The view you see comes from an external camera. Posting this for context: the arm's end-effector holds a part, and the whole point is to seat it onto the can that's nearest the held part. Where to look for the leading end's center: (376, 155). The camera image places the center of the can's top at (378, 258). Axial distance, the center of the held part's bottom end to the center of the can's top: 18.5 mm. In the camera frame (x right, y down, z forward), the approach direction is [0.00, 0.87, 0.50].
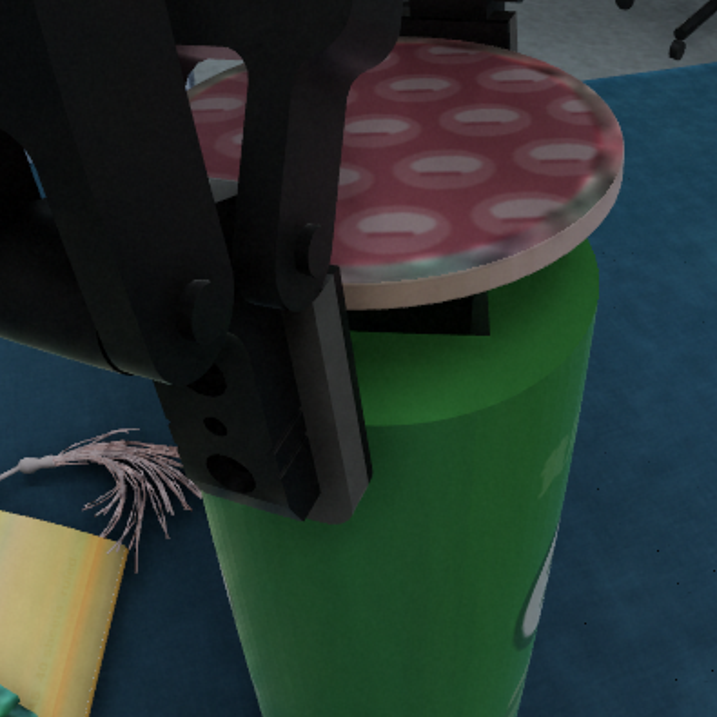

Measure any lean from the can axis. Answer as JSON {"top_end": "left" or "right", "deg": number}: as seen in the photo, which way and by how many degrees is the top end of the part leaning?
{"top_end": "left", "deg": 3}
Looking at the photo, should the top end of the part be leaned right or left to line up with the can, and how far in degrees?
Right, 3°
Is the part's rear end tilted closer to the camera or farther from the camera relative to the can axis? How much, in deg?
2° farther
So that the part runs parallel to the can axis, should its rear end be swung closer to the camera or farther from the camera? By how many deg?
2° closer
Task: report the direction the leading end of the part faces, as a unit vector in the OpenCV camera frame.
[0.06, 0.88, 0.47]
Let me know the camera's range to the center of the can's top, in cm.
14.0 cm
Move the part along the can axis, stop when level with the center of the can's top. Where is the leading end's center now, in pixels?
(375, 256)
